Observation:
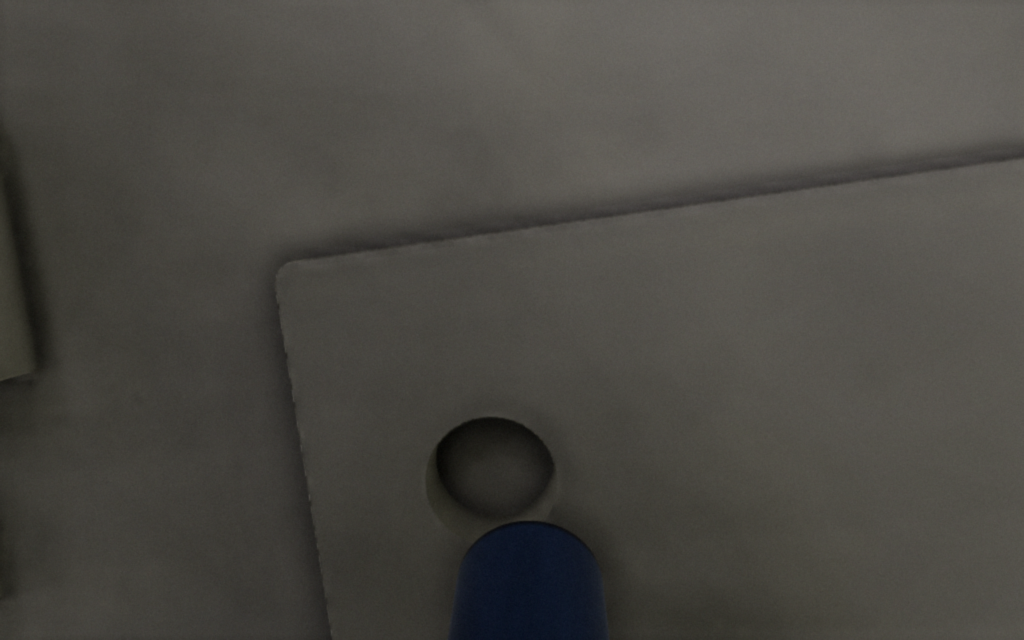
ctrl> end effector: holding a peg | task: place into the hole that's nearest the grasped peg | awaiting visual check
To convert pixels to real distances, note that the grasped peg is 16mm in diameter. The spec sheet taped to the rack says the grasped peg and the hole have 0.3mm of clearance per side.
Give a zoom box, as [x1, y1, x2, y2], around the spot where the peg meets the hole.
[320, 230, 730, 640]
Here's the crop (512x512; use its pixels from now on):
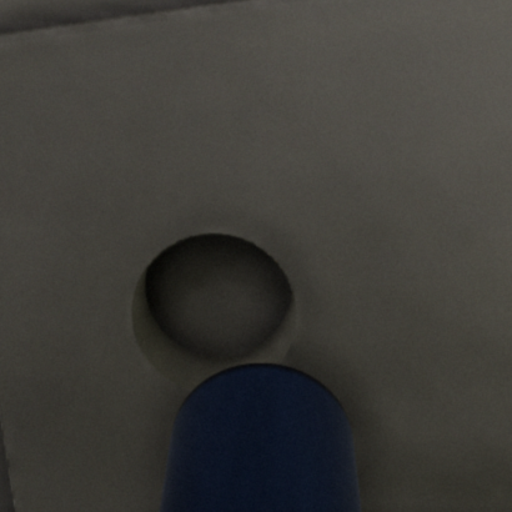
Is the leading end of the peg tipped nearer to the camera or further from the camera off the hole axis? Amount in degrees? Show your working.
Leading end at (261, 442)
10 mm back along its center line: (260, 509)
If it were straight, that would be at (261, 487)
The difference has a component of 23.2 px further from the camera
At about 12.12 px/mm, that's 23.2 / 12.12 = 1.9 mm
Its rear end leans asin(1.9 / 10) = 11° that way, so its leading end points nearer to the camera
Answer: nearer, 11 deg
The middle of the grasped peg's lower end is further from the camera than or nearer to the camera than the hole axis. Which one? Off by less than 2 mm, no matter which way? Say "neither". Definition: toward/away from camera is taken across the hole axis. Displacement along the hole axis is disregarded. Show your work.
Leading end at (261, 442), hole at (213, 314)
Gap along the axis ≈ 19.4 mm
Pushed straight in, it lands at (262, 375)
Its miss has a component of 57.4 px further from the camera
Scale that way ≈ 9.47 px/mm
Offset = 57.4 / 9.47 = 6.1 mm
Answer: further
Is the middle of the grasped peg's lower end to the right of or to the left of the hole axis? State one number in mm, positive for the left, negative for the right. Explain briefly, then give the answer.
Leading end at (261, 442), hole at (213, 314)
Gap along the axis ≈ 19.4 mm
Pushed straight in, it lands at (262, 375)
Its miss has a component of 52.5 px to the right
Scale that way ≈ 9.68 px/mm
Offset = 52.5 / 9.68 = 5.4 mm
Answer: -5.4
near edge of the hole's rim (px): (219, 233)
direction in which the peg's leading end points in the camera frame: [0.03, -0.28, 0.96]
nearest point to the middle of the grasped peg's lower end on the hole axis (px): (205, 370)
